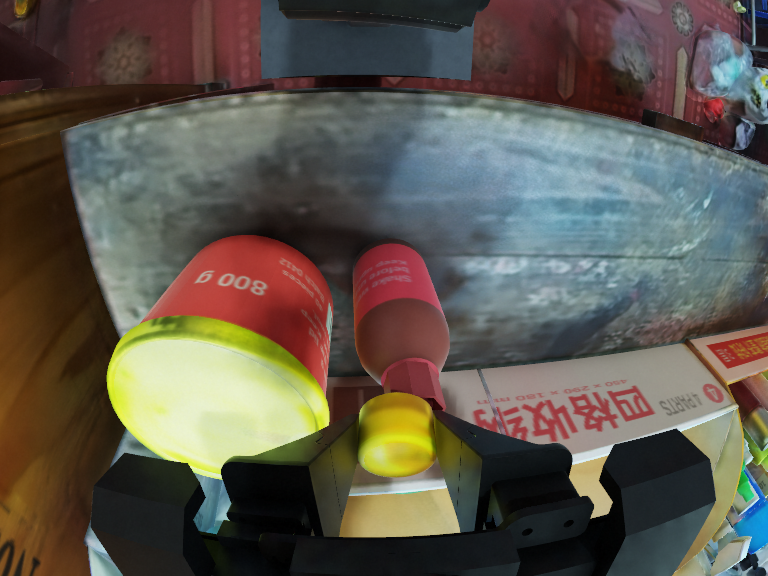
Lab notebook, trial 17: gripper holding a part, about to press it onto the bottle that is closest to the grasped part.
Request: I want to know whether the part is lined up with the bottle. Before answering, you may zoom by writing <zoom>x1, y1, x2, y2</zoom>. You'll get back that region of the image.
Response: <zoom>310, 330, 510, 530</zoom>
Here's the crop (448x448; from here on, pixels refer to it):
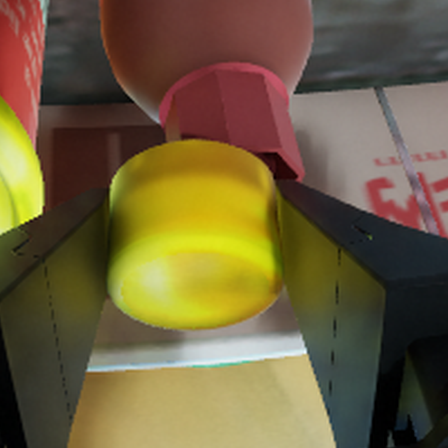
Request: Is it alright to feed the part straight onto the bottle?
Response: Not yet. Swing the part's tail end 5° right, pivoting on its leading end. Shift the part 1.0 cm right and 0.6 cm to the far side. Then slide it straight on.
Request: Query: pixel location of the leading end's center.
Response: [192, 186]
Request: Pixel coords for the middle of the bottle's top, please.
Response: [239, 187]
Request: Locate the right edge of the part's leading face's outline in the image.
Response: [271, 178]
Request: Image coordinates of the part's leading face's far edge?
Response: [201, 231]
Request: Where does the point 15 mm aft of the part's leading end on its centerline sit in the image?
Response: [194, 244]
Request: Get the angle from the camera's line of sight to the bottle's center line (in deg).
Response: 52
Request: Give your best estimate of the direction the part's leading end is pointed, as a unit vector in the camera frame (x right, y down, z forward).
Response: [0.00, -0.54, 0.84]
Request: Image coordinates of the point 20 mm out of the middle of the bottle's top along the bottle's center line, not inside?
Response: [253, 262]
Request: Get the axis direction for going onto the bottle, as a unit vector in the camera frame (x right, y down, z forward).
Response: [-0.09, -0.53, 0.85]
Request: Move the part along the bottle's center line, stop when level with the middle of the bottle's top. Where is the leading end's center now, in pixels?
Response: [191, 179]
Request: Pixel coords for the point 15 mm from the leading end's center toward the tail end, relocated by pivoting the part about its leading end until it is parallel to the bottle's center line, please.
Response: [201, 244]
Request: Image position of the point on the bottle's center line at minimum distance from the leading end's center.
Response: [240, 195]
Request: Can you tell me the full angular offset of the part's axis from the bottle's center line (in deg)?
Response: 5
